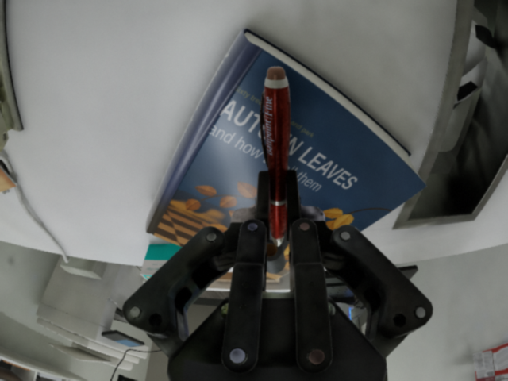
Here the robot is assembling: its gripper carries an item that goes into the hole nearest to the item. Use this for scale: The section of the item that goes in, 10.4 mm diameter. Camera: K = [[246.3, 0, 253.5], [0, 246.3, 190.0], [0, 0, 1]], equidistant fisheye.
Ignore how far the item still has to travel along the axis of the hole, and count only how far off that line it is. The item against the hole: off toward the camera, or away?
toward the camera
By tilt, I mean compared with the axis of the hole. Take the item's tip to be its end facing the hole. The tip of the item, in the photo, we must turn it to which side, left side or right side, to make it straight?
right
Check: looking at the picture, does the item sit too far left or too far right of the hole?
Too far right
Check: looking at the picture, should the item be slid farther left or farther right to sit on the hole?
Farther left
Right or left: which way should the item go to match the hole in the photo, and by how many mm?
Left, 7.4 mm
